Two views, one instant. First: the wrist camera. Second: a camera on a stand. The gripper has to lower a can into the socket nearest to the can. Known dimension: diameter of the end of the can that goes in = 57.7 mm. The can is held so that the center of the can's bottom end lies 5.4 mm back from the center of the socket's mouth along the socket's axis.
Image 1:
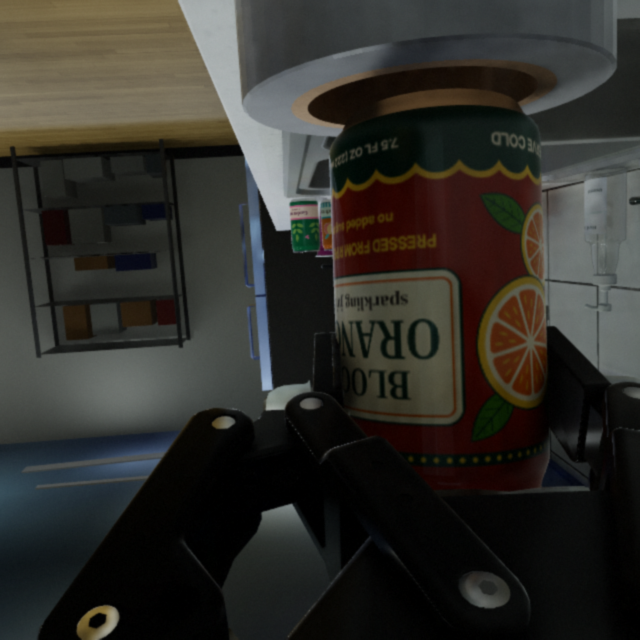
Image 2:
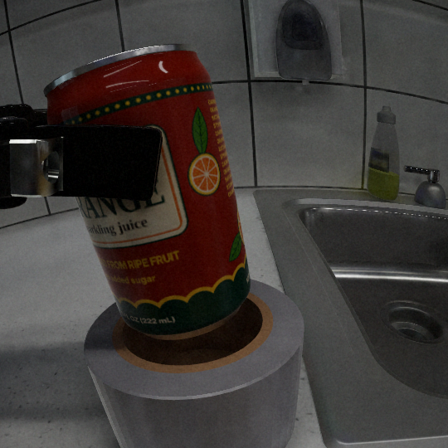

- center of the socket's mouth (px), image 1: [418, 102]
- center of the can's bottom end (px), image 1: [430, 120]
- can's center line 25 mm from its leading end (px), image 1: [432, 209]
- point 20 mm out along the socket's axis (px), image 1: [421, 174]
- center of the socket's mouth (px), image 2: [191, 320]
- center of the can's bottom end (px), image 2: [188, 307]
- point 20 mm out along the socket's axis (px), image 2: [185, 280]
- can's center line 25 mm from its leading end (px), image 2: [174, 257]
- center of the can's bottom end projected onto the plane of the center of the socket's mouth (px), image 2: [190, 317]
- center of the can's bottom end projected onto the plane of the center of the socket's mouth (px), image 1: [429, 101]
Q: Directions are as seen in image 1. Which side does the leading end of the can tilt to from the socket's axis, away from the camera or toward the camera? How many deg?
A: 7° away
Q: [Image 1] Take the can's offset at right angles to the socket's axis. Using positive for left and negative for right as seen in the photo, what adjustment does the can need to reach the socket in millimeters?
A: +2.9 mm
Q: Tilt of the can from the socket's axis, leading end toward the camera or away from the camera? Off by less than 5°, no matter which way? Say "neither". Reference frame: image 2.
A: neither
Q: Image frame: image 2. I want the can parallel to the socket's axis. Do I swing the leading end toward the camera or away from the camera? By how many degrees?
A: 1° toward
